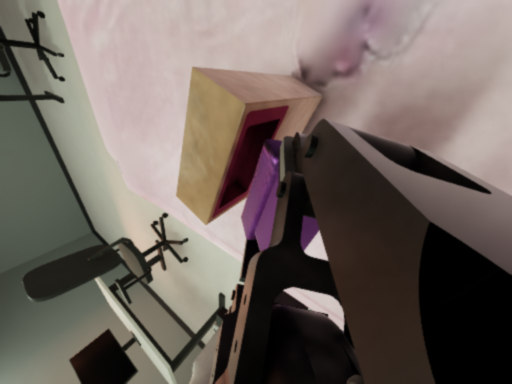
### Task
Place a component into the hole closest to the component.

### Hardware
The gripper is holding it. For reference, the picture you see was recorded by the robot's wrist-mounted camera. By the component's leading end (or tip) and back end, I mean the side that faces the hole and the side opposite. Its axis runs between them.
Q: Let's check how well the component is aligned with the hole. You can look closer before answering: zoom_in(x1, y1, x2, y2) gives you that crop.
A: zoom_in(160, 60, 360, 260)
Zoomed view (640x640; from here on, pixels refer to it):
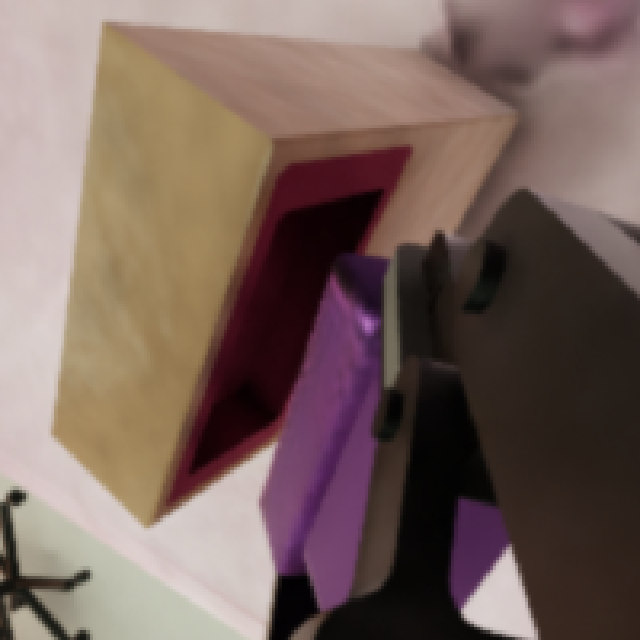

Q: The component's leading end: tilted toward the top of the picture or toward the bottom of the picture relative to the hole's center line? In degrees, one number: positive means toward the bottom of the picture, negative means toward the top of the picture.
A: -19

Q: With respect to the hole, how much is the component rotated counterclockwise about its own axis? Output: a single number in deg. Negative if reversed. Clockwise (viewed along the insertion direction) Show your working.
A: Across its leading end, its midline runs from [290, 400] to [432, 405]
Matched to the hole, that would run from [291, 396] to [430, 408]
So it's rolled about 3° counterclockwise
Final answer: +3

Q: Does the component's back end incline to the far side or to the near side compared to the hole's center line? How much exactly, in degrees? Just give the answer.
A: 35° to the near side

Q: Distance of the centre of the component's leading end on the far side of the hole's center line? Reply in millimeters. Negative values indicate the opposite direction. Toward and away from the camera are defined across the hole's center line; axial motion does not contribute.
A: +3.2

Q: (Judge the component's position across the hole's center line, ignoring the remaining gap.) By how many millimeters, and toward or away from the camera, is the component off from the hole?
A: 3.2 mm away from the camera.

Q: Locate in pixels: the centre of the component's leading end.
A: [364, 403]

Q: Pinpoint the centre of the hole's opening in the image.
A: [279, 343]

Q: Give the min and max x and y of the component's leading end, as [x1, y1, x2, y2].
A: [256, 250, 500, 507]

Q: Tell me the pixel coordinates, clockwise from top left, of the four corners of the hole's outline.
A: [281, 213], [386, 187], [277, 419], [186, 478]

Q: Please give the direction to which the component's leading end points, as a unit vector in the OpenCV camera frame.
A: [-0.24, -0.68, 0.69]

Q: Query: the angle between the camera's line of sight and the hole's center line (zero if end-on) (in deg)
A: 69

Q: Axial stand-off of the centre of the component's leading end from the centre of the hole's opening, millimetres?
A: 21.0 mm

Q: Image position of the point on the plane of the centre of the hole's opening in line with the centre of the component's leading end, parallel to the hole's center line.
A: [287, 341]

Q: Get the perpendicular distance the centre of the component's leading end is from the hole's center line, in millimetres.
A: 3.5
